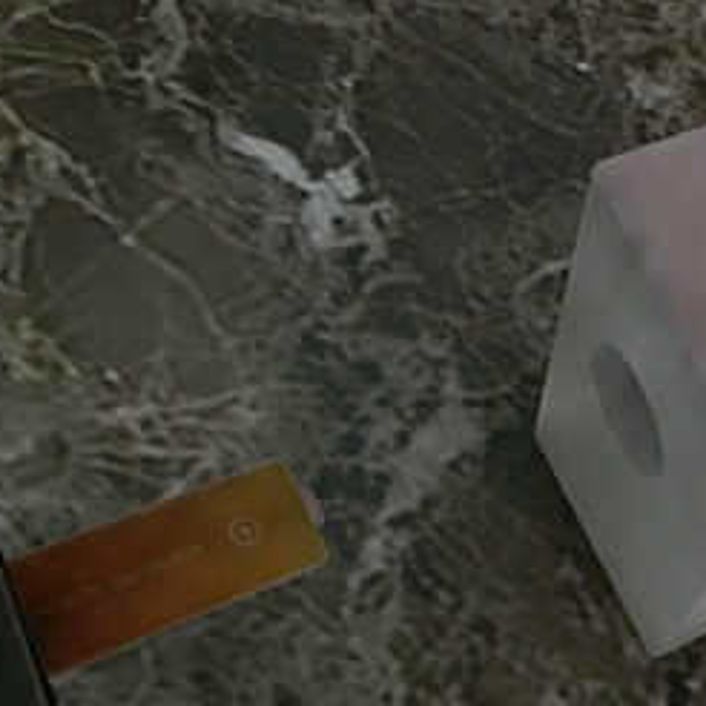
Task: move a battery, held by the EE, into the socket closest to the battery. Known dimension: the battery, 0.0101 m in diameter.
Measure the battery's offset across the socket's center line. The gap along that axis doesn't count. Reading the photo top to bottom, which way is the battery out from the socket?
Toward the top
